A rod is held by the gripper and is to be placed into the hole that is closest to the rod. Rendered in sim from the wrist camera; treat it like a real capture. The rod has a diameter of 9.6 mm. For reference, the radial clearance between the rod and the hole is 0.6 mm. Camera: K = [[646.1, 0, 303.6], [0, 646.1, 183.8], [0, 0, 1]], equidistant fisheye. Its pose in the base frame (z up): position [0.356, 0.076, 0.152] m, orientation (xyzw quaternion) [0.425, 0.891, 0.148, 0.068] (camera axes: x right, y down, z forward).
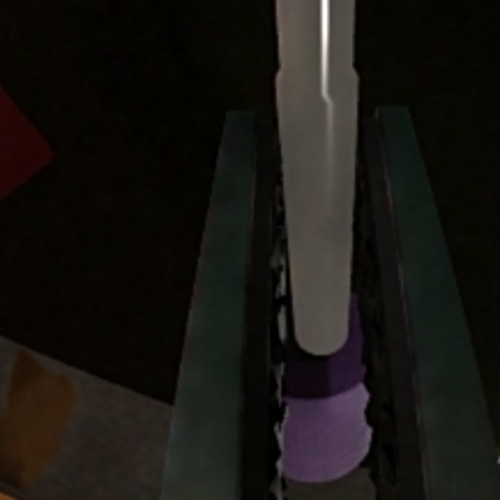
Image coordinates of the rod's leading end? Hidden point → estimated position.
(321, 335)
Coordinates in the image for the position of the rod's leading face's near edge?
(322, 358)
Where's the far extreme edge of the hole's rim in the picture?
(309, 315)
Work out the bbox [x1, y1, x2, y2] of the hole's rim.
[281, 315, 338, 360]
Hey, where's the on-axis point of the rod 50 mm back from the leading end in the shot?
(318, 134)
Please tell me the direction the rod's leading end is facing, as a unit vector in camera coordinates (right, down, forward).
[0.03, 0.68, 0.73]
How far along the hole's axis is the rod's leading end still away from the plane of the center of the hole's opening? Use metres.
0.0033 m
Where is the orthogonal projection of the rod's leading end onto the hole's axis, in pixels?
(309, 327)
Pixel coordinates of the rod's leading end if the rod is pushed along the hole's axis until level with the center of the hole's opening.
(321, 345)
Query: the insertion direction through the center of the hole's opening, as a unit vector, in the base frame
[0.70, 0.60, -0.38]
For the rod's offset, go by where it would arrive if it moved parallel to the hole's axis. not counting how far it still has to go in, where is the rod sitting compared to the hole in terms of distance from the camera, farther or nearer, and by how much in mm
nearer, 2.0 mm
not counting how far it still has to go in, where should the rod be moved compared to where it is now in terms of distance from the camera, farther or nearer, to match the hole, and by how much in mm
farther, 2.0 mm
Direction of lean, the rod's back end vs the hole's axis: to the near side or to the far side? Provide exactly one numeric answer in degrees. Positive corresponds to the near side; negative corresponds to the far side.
+6
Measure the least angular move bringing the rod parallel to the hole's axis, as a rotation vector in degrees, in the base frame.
[4, -4, 0]
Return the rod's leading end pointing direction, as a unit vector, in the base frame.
[0.66, 0.58, -0.47]
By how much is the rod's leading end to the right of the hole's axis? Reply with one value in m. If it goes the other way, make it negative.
+0.0022
